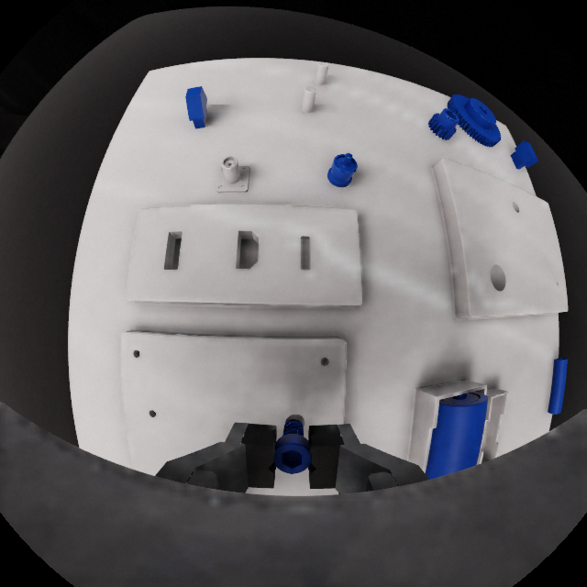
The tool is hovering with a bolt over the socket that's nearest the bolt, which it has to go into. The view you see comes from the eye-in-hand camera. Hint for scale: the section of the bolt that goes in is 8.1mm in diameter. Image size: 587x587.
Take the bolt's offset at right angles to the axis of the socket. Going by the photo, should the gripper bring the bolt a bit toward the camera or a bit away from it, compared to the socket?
A bit away from the camera, 2 mm.
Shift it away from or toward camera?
Away
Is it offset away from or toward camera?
Toward
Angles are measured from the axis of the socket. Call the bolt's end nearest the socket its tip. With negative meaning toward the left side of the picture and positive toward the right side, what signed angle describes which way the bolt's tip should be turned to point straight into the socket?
-6°
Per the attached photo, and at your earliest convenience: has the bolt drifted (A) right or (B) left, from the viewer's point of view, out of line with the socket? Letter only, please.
B
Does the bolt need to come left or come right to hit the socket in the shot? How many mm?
Right, 1 mm
